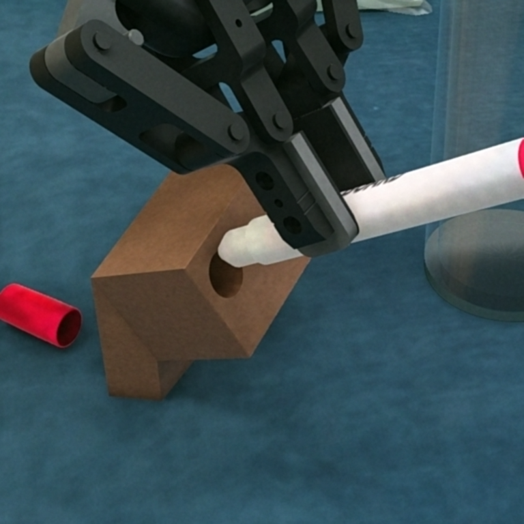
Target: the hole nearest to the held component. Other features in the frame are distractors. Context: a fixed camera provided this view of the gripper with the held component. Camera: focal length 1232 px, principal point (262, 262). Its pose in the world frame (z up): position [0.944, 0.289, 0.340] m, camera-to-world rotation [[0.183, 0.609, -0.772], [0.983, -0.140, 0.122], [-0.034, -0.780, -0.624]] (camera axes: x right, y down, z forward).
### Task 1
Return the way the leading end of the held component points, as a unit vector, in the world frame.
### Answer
[-0.55, -0.62, -0.56]
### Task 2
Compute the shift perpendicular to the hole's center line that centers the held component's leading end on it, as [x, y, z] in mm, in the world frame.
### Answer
[4.2, 0.4, -6.3]
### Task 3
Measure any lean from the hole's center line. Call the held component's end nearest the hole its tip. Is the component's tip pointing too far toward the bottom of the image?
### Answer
Yes
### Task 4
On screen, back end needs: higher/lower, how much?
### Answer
Lower, 7°
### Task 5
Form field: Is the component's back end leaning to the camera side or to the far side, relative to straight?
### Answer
The back end leans 3° to the camera side.
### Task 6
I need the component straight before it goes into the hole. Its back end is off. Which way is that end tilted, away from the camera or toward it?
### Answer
Toward the camera.
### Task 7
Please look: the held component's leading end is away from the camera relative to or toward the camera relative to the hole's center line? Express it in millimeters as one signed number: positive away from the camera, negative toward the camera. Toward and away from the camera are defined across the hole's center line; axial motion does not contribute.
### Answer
-1.0
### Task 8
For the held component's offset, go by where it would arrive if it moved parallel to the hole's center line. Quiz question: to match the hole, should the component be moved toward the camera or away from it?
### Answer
Away from it
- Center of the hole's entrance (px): (226, 273)
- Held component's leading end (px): (224, 251)
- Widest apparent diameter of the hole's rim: 50 px
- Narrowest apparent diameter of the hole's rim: 34 px
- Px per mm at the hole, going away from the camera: 2.0
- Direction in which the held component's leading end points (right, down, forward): [-0.69, 0.18, 0.70]
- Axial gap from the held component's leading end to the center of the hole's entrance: 1.2 mm
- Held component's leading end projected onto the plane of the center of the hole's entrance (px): (222, 252)
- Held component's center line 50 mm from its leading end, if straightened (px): (337, 239)
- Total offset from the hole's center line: 7.6 mm
